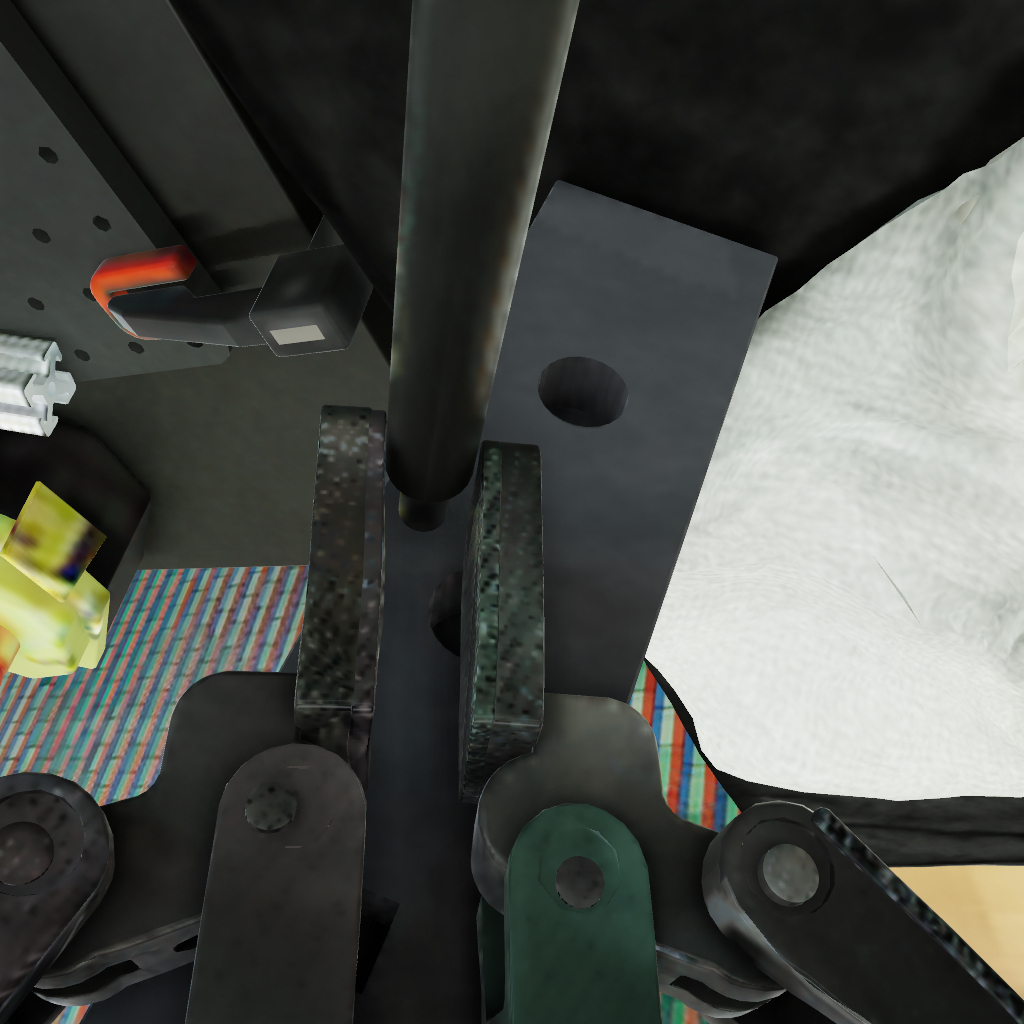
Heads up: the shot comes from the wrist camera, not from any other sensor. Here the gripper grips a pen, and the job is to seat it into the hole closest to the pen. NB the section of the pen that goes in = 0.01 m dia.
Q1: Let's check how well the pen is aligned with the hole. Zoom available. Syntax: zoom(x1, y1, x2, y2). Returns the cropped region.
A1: zoom(50, 350, 590, 890)
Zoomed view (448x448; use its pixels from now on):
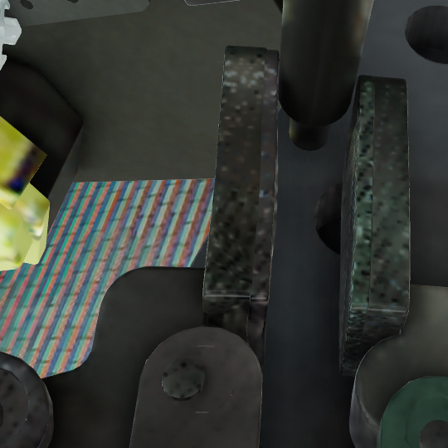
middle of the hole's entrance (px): (358, 218)
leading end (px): (309, 132)
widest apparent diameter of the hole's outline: 90 px
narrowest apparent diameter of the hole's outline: 78 px
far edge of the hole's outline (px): (364, 180)
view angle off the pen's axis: 25°
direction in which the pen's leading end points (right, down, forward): [-0.14, 0.42, 0.90]
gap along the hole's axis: 14.1 mm
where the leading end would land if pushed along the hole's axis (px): (304, 180)
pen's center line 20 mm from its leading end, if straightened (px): (318, 47)
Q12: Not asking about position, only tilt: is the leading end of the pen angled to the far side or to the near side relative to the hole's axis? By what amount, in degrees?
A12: 9° to the far side
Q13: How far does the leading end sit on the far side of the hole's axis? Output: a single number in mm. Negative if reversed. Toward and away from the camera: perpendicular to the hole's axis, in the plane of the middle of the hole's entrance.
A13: +5.4
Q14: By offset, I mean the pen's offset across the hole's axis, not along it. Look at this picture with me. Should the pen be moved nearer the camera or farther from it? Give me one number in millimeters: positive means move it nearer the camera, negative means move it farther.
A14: +5.4 mm
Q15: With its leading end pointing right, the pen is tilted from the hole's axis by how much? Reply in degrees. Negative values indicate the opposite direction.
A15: -1
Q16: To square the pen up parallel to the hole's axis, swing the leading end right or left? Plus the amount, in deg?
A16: 1° right
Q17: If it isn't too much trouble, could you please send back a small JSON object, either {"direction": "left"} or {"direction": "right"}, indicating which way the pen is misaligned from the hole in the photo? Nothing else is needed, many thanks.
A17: {"direction": "left"}
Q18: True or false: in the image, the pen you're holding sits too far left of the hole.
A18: True
